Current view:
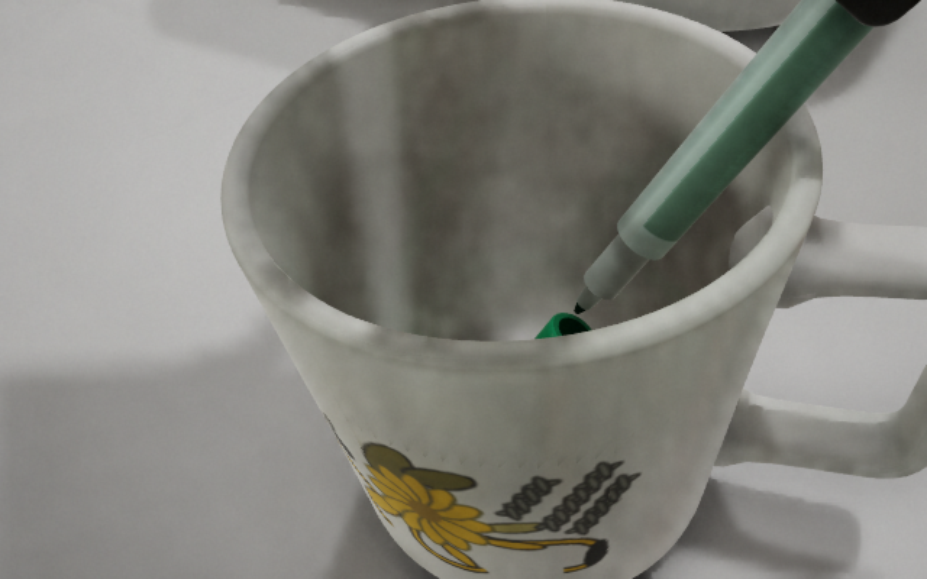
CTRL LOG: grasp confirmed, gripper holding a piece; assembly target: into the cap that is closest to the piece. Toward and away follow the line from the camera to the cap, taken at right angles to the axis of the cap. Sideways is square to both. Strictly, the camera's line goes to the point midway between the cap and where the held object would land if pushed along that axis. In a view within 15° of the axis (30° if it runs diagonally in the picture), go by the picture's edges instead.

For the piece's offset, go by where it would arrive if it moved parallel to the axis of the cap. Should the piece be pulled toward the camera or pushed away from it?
pulled
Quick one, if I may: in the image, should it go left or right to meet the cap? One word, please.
right
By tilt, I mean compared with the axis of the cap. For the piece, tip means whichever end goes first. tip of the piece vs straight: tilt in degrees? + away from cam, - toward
+1.6°
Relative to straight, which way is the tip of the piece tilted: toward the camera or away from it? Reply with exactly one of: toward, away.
away
